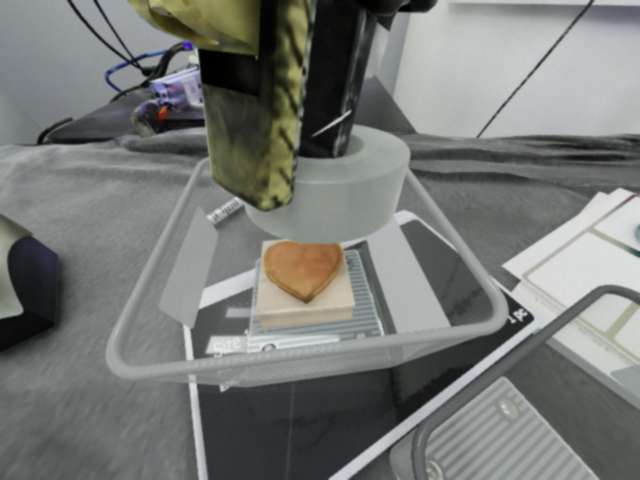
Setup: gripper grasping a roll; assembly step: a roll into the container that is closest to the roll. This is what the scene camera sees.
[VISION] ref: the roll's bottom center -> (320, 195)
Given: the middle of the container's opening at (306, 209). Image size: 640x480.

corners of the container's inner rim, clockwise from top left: (204, 156), (388, 145), (515, 319), (99, 372)
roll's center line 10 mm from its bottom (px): (320, 169)
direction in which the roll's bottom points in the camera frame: [-0.01, 0.76, 0.65]
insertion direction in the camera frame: [0.01, 0.67, 0.74]
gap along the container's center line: 3.8 mm
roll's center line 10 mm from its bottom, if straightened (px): (320, 171)
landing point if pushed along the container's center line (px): (320, 204)
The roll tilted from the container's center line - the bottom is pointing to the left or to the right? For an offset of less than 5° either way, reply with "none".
none
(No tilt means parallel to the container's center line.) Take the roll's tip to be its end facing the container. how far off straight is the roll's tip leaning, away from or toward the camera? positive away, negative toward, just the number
-6.8°
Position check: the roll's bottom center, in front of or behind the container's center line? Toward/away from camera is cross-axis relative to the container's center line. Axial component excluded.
behind
